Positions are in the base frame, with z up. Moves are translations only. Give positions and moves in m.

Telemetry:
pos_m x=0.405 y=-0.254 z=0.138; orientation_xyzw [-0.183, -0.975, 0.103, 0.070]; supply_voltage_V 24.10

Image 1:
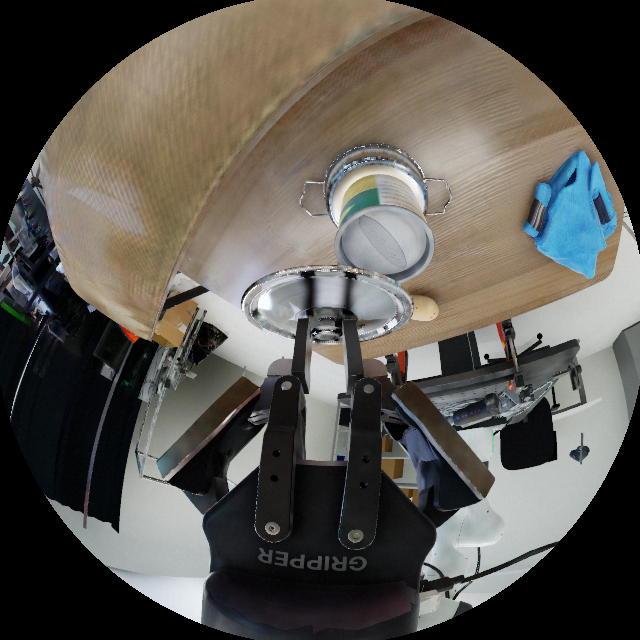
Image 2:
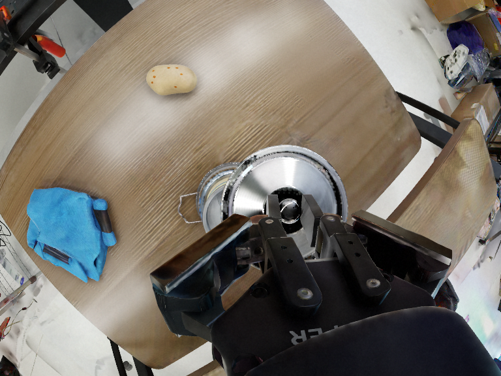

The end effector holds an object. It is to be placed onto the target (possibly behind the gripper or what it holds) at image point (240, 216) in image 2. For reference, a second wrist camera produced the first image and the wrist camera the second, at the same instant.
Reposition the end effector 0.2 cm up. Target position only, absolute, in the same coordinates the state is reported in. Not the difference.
x=0.405 y=-0.254 z=0.140
